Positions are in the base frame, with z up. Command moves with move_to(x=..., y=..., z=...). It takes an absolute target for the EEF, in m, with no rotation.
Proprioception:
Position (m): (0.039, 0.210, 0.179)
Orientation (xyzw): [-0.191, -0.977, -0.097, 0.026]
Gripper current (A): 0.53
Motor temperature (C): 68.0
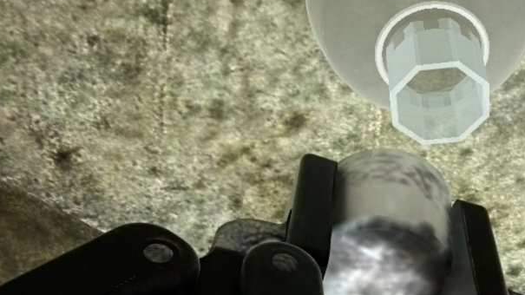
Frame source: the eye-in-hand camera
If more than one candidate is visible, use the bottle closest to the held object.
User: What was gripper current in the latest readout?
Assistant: 0.53 A
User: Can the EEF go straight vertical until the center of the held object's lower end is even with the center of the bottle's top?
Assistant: move_to(x=0.039, y=0.210, z=0.163)
